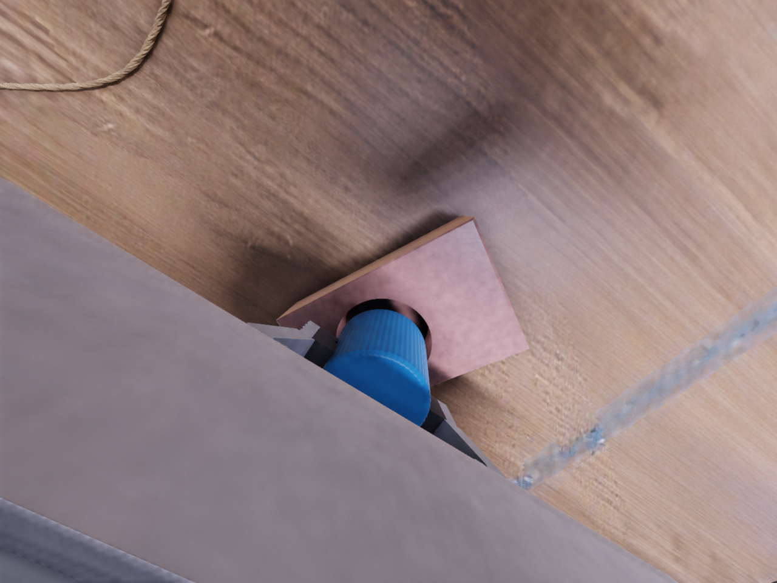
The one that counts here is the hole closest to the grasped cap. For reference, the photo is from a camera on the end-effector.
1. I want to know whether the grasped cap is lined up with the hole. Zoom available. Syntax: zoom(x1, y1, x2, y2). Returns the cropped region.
zoom(270, 270, 480, 480)
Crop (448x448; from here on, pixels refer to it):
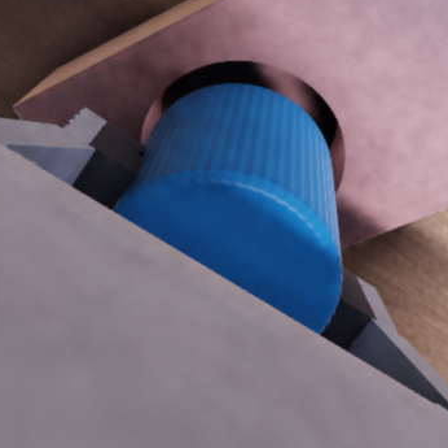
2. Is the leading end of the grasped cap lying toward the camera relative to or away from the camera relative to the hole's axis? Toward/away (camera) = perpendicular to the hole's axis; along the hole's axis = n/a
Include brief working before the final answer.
Leading end at (237, 169), hole at (241, 157)
Gap along the axis ≈ 2.1 mm
Pushed straight in, it lands at (238, 164)
Its miss has a component of 7.3 px away from the camera
Scale that way ≈ 3.86 px/mm
Offset = 7.3 / 3.86 = 1.9 mm
So: away
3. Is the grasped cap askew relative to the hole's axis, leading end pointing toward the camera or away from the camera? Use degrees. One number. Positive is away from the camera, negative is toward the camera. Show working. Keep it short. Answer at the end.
If it were straight, the grasped cap would be seen about 33° from end-on
It's seen about 33° from end-on
Its tail end leans 33 - 33 = 0°
So: 0
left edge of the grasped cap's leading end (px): (146, 152)
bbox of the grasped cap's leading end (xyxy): [145, 83, 331, 245]
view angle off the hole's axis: 31°
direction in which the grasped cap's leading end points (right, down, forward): [0.07, -0.33, 0.94]
